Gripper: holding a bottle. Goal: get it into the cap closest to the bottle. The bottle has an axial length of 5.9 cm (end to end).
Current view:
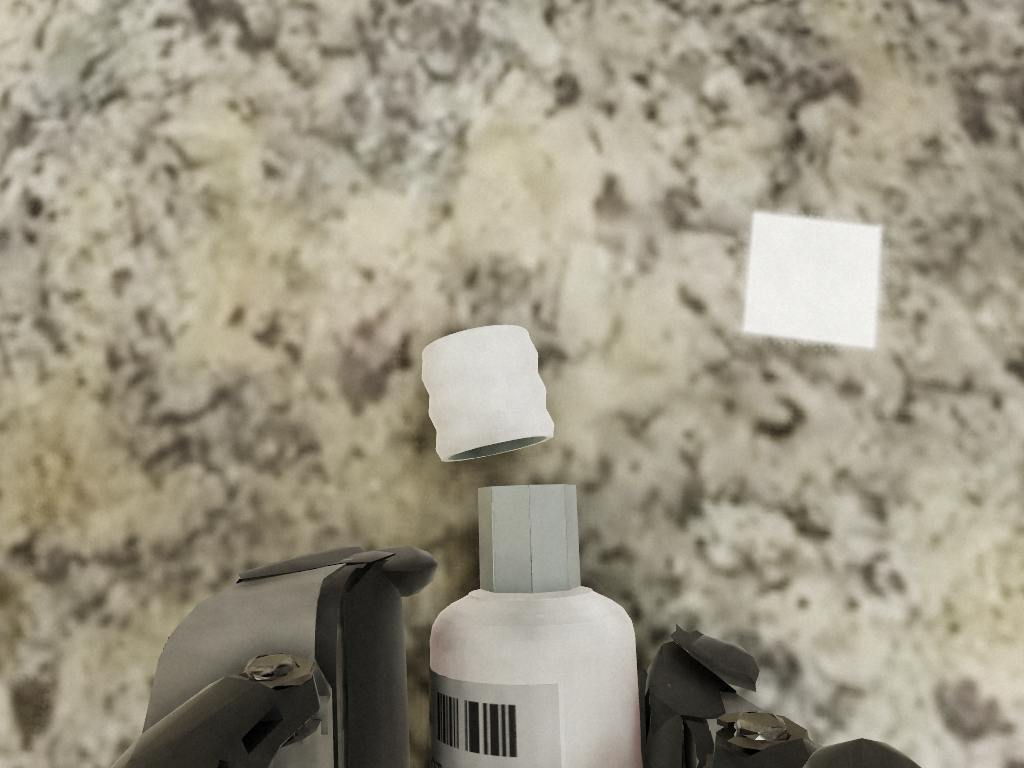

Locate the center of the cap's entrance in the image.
[497, 448]

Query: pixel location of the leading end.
[526, 486]

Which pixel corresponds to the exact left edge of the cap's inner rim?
[447, 459]

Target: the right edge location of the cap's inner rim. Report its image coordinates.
[547, 437]

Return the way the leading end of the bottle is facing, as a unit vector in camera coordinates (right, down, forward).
[-0.03, -0.98, 0.18]

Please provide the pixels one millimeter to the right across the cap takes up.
5.8

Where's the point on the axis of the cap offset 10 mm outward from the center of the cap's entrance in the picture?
[509, 505]

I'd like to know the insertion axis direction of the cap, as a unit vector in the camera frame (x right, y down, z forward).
[-0.21, -0.96, 0.19]

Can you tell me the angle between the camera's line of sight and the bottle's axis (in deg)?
88°

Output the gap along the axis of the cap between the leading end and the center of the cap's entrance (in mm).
7.6 mm

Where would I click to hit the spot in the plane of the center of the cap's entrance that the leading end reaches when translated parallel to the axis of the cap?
[517, 441]

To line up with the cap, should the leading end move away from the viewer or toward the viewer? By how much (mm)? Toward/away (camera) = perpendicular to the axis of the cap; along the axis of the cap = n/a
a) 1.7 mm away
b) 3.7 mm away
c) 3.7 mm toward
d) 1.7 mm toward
b

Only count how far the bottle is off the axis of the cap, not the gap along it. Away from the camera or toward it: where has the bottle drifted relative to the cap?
Toward it

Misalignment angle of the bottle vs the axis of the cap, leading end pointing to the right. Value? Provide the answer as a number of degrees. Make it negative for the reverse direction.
10

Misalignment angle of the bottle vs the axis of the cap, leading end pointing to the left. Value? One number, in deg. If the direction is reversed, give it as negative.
-10

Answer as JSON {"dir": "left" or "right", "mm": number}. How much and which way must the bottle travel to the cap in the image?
{"dir": "left", "mm": 3.5}

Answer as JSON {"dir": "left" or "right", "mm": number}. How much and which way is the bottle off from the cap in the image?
{"dir": "right", "mm": 3.5}
